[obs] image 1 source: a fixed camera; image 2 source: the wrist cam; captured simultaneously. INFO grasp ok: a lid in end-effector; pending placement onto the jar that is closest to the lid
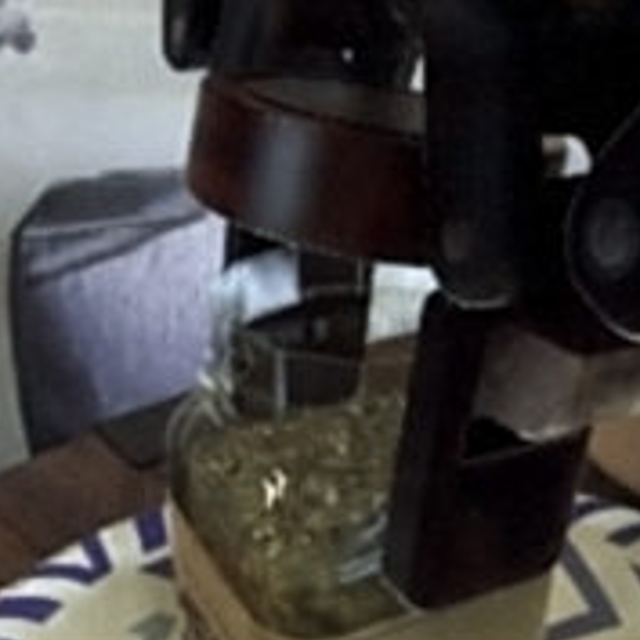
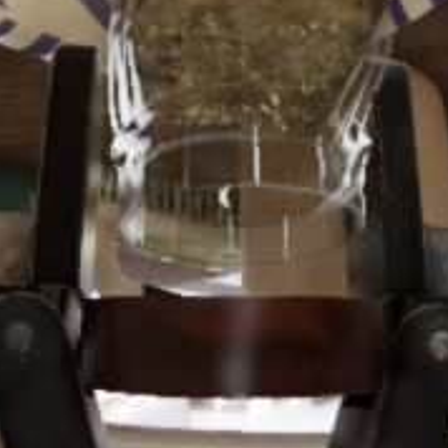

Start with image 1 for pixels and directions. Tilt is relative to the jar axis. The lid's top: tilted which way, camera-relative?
Away from the camera.
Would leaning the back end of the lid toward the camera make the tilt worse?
No
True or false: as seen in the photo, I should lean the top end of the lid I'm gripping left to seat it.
True
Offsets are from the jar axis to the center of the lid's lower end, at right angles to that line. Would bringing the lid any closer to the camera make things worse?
Yes
